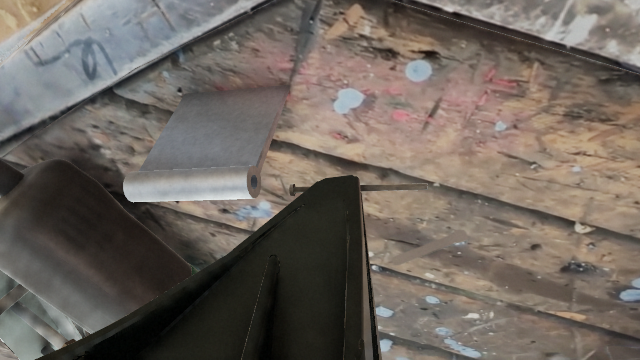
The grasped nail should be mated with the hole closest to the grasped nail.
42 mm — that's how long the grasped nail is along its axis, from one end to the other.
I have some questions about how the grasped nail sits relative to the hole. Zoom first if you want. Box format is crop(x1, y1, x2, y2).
crop(220, 90, 430, 300)
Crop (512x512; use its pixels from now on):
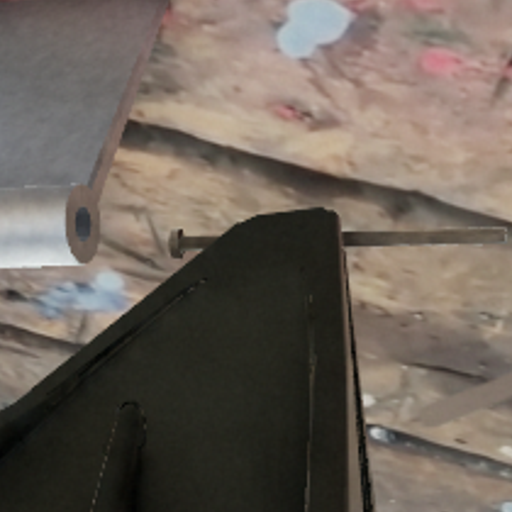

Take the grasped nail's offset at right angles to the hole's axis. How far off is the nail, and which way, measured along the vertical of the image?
3.0 mm toward the bottom

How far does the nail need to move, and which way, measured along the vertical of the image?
3.0 mm toward the top

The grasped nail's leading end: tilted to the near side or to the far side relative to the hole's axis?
Near side

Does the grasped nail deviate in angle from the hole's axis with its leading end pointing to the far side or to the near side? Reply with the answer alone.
Near side

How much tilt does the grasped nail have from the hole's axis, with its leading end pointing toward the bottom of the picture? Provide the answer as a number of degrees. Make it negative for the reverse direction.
-1

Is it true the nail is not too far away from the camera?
Yes

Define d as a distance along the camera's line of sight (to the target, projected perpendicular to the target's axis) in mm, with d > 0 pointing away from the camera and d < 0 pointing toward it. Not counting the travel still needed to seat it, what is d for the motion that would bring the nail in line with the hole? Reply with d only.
3.0
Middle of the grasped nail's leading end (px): (173, 244)
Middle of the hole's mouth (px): (83, 224)
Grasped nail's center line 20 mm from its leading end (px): (328, 239)
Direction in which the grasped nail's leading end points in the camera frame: [-0.97, 0.03, 0.23]

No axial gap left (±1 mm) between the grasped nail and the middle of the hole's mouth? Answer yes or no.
No
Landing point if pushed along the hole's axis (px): (73, 247)
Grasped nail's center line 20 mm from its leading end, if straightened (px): (324, 238)
